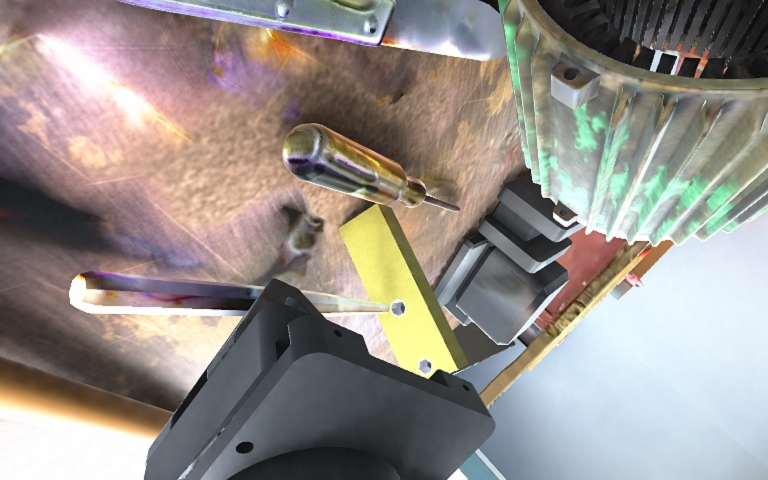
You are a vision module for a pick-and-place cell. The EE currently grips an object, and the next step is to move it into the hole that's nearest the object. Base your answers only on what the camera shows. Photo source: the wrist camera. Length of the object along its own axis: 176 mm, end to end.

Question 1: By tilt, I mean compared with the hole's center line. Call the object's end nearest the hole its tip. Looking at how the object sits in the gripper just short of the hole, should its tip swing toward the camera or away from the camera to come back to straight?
Its tip should swing 6° away from the camera.
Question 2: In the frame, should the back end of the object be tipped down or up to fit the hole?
down
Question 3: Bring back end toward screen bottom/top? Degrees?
Toward screen bottom, 4°
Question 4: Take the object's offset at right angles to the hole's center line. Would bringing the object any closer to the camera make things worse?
No
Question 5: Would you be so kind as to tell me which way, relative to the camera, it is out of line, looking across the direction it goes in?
Away from the camera
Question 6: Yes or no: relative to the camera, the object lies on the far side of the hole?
Yes
